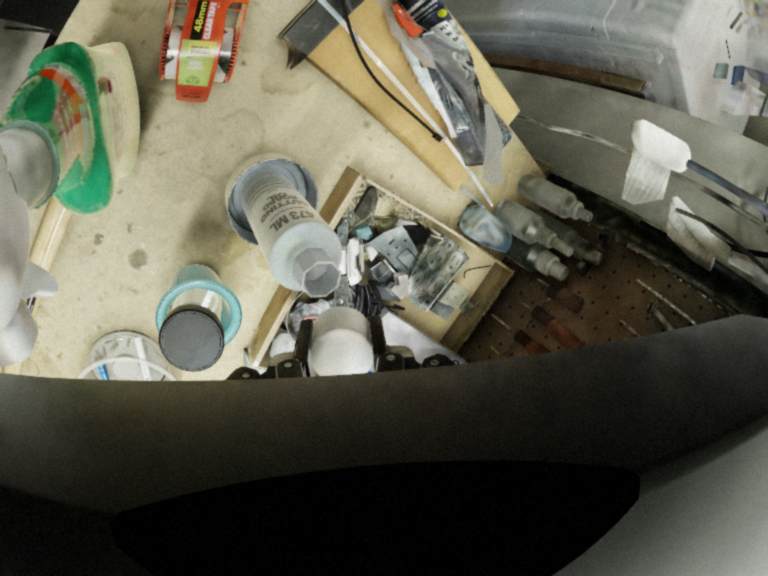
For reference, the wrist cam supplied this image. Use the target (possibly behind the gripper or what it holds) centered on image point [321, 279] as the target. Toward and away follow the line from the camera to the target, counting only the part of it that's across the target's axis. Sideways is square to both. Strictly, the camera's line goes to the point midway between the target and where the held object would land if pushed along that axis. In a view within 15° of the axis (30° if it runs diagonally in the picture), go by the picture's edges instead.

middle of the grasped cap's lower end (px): (341, 332)
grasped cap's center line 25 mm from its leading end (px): (341, 357)
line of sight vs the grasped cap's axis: 30°
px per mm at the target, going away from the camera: 1.3
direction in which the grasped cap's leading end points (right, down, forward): [-0.09, -0.39, 0.91]
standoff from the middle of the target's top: 38.9 mm
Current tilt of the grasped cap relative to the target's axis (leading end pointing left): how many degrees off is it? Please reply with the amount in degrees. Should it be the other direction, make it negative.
-15
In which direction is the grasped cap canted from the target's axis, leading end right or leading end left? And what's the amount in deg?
right, 15°
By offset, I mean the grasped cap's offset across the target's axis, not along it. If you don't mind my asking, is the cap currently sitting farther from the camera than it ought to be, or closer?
farther
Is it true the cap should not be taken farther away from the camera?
Yes
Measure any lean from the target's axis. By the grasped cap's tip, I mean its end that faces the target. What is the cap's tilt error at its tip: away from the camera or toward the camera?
The tip is off by 19° away from the camera.
